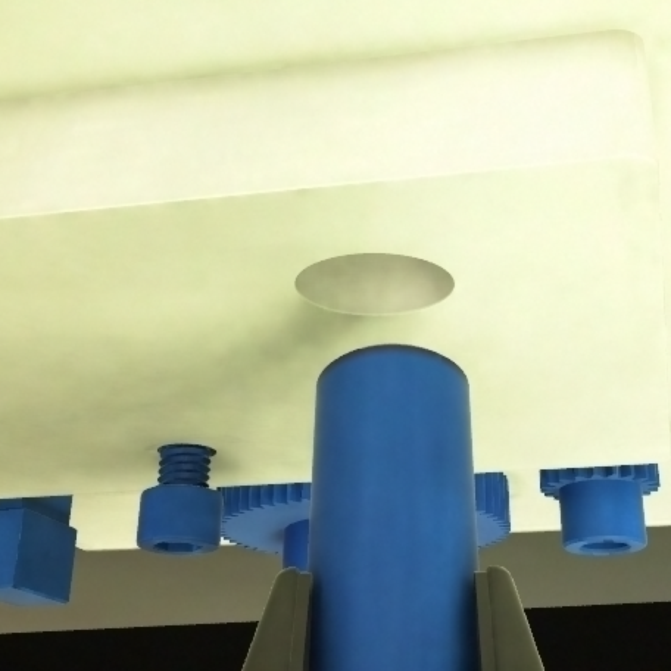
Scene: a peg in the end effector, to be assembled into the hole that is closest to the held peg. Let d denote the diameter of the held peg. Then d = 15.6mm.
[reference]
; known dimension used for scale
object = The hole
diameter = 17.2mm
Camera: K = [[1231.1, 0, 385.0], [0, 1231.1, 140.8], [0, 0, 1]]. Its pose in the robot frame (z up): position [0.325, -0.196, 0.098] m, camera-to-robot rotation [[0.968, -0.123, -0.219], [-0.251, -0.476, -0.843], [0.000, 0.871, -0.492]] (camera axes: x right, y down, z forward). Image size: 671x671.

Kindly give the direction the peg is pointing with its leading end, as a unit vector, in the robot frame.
[-0.07, -0.26, -0.96]
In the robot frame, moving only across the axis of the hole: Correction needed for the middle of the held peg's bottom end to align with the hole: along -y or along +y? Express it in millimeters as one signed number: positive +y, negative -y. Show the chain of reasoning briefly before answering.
Move right ≈ -1.9 mm, along [0.97, -0.25, 0.00]
Move farther from the camera ≈ 3.0 mm, along [-0.25, -0.97, 0.00]
y: -1.9 × -0.25 + 3.0 × -0.97 = -2.4 mm
Answer: -2.4
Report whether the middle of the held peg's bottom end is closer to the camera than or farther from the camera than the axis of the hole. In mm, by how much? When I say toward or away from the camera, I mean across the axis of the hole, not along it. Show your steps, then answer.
Leading end at [392, 385], hole at [374, 287]
Gap along the axis ≈ 12.1 mm
Pushed straight in, it lands at [392, 276]
Its miss has a component of 10.8 px closer to the camera
Scale that way ≈ 3.62 px/mm
Offset = 10.8 / 3.62 = 3.0 mm
Answer: closer, 3.0 mm
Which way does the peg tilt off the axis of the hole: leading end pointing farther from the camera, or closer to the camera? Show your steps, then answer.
If it were straight, the peg would be seen about 72° from end-on
It's seen about 56° from end-on
Its back end leans 72 - 56 = 16° closer to the camera, so its leading end points farther from the camera
Answer: farther
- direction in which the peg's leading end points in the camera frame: [0.00, -0.71, 0.71]
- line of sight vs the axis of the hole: 67°
